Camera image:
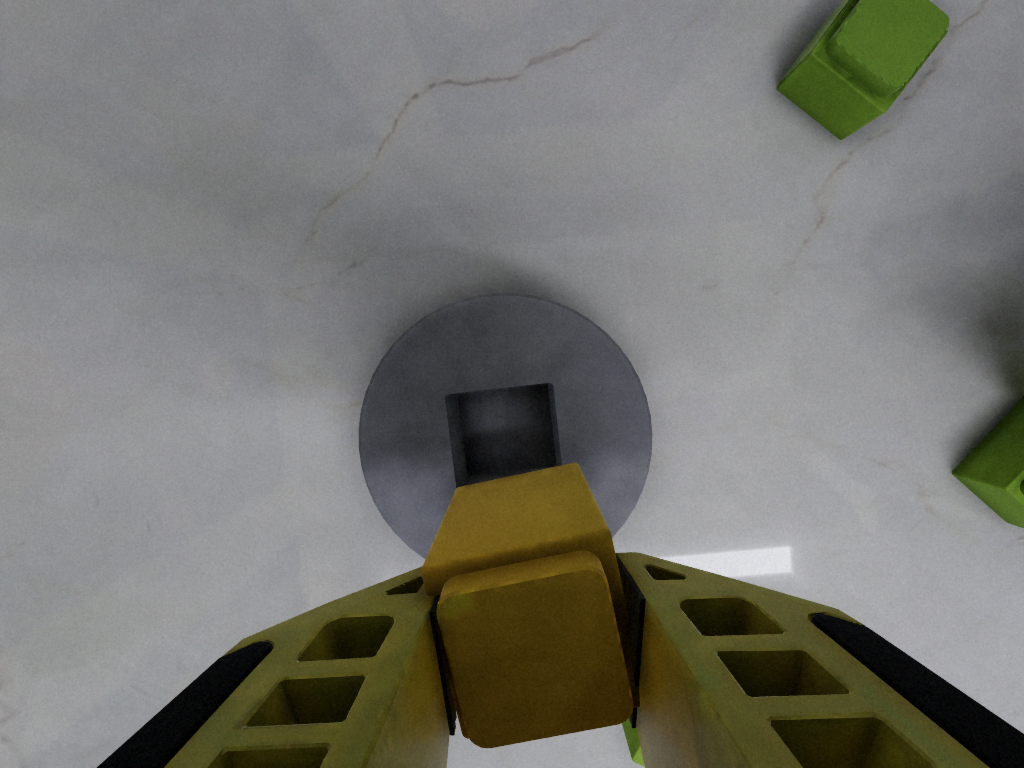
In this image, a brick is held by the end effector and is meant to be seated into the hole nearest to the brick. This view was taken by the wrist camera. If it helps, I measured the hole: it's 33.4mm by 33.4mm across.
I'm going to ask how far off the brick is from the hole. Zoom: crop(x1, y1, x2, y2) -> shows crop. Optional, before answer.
crop(290, 300, 720, 730)
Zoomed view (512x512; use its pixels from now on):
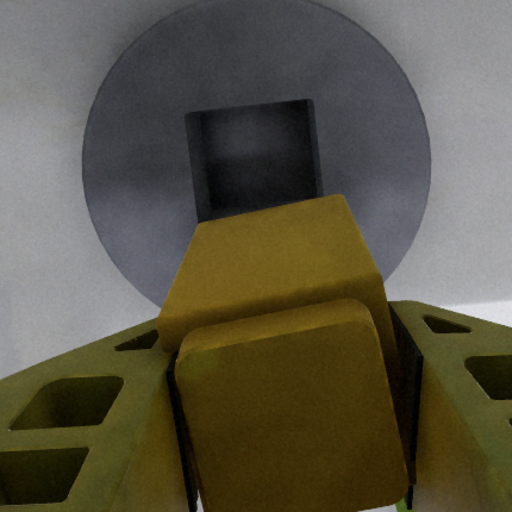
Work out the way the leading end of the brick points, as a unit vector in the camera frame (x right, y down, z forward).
[0.02, -0.10, 0.99]
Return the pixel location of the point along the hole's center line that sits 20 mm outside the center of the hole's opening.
(253,188)
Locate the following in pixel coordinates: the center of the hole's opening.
(255,169)
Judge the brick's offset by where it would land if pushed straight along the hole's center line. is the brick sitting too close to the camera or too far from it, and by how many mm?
too far from the camera, 18.2 mm
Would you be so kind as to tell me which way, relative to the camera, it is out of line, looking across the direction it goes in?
Away from the camera
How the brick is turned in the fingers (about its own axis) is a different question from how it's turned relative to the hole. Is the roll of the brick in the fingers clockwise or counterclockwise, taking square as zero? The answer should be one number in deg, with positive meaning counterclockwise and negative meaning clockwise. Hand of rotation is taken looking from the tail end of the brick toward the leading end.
10.0
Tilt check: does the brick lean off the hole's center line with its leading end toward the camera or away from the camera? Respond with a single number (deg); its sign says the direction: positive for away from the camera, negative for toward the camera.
-1.2
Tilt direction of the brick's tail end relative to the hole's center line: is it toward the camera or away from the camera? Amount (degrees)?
Away, 1.2°
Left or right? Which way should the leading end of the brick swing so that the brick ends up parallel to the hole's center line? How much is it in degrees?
Left, 0.6°
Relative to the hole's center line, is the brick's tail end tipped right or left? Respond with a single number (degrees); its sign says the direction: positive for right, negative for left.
-0.6
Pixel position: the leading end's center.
(285,278)
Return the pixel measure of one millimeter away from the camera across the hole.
3.8
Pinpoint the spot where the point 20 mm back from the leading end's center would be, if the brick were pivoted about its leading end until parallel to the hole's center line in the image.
(288,327)
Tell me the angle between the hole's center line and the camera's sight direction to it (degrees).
12.3°
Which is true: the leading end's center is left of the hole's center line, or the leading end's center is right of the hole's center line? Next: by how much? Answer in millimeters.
Right, 6.9 mm
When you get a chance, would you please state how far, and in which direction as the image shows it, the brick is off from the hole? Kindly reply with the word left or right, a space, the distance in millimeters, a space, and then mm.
right 6.9 mm
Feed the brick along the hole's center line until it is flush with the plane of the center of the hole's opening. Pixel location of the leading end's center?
(282,238)
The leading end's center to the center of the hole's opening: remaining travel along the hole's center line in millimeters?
Unclear when looking along the axis: roughly 14 to 29 mm. A look from the side would settle it.
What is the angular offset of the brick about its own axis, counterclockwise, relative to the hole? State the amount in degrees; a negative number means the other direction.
6.0
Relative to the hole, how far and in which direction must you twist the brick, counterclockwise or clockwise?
Twist it 6.0° clockwise.
